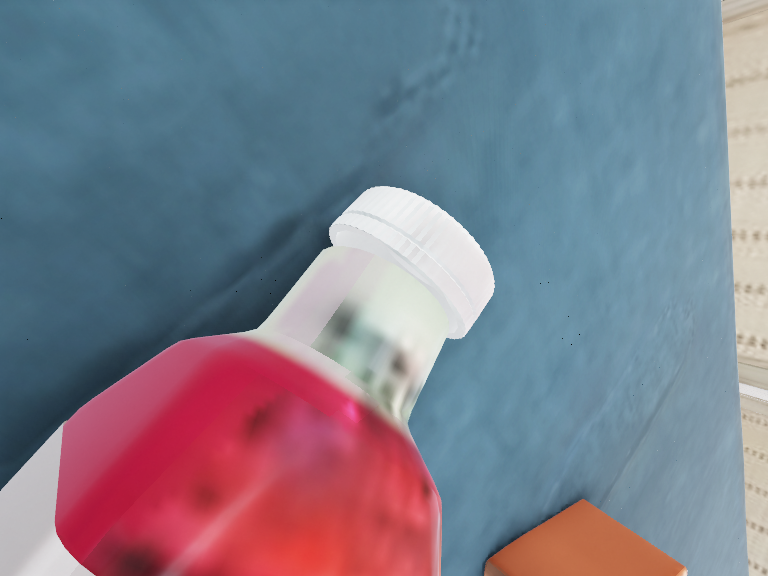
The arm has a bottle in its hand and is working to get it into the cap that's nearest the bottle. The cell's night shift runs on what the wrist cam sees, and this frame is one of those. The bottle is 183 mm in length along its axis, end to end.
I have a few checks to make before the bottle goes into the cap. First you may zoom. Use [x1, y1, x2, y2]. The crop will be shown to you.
[110, 106, 580, 576]
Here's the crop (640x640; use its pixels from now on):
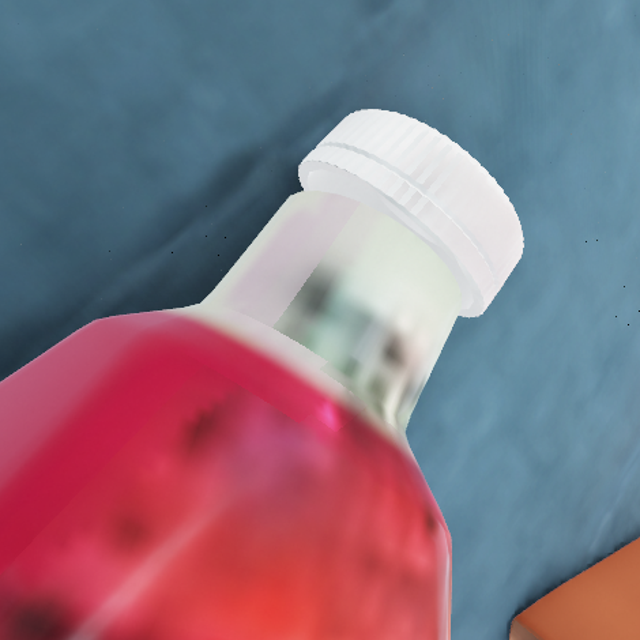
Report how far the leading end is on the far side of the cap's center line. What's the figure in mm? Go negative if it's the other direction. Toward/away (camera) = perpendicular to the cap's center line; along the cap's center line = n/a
-2
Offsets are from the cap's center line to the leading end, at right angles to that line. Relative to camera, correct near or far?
Far
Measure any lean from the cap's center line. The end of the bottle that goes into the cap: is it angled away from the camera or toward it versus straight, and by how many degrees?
Away from the camera, 9°
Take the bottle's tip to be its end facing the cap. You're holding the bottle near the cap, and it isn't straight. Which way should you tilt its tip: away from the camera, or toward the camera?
toward
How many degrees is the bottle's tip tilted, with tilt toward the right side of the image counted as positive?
-7°
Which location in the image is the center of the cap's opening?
(386, 243)
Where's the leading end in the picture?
(370, 260)
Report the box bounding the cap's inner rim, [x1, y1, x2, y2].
[308, 168, 472, 309]
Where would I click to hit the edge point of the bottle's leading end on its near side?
(399, 221)
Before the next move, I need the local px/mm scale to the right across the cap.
5.9
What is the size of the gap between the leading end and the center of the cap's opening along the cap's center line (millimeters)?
5 mm
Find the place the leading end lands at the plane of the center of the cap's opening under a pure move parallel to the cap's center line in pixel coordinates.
(387, 239)
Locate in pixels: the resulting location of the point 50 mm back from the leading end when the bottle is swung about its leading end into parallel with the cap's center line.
(143, 531)
